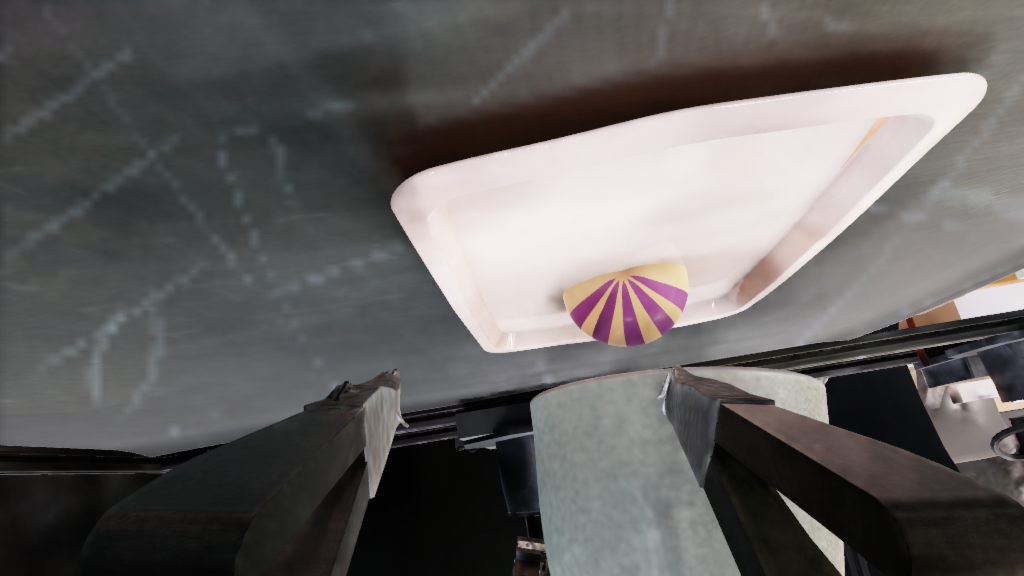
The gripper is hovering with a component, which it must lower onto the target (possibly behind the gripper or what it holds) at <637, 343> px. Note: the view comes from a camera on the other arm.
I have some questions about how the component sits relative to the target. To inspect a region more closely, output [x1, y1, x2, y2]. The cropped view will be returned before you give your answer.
[490, 166, 900, 576]
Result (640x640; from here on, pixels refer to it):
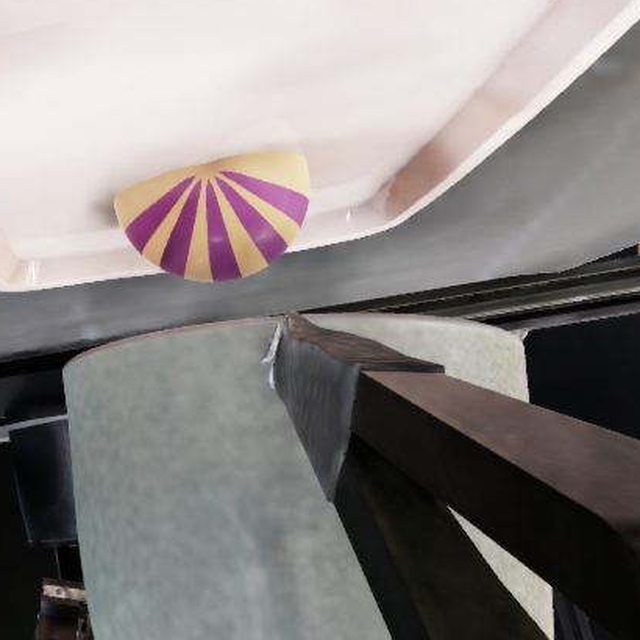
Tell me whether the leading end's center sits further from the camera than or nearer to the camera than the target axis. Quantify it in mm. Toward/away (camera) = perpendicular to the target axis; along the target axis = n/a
Hard to tell from this view: probably between 5.0 mm further and 15.0 mm further. I'd look again from closer, or from another side.
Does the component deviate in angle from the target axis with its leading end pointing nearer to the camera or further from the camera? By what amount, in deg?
Further, 5°
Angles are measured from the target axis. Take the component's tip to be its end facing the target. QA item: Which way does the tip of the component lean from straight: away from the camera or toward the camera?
The tip leans 5° away from the camera.
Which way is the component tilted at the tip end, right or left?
Right
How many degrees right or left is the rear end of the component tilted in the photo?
7° left.
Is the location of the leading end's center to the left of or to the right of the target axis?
Right
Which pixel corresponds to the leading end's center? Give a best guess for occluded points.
x=281, y=362
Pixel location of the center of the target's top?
x=230, y=276
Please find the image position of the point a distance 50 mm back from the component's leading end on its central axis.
x=301, y=550
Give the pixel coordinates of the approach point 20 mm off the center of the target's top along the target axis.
x=245, y=345
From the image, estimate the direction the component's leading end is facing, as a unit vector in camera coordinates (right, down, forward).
[-0.01, -0.93, 0.37]
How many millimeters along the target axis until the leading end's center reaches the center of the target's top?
25.1 mm
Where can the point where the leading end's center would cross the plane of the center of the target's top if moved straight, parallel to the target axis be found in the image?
x=261, y=277
